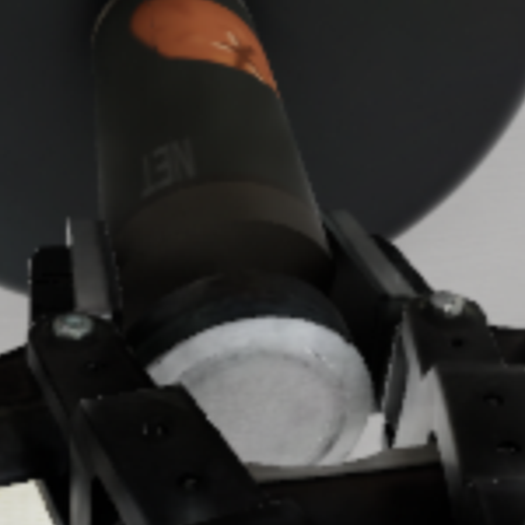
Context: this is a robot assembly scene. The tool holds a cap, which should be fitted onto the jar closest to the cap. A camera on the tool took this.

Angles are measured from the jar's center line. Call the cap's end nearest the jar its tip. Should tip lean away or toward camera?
toward

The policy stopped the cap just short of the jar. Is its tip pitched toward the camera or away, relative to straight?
Its tip is pitched away from the camera.

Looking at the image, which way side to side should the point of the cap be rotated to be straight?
Right

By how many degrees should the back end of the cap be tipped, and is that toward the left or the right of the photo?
5°, toward the left.

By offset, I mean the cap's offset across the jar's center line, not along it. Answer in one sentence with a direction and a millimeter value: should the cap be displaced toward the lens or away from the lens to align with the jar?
It should be displaced 3.4 mm toward the lens.

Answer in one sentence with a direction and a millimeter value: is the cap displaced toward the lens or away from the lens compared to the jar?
It is displaced 3.4 mm away from the lens.

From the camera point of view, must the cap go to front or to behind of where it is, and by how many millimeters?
To front, 3.4 mm
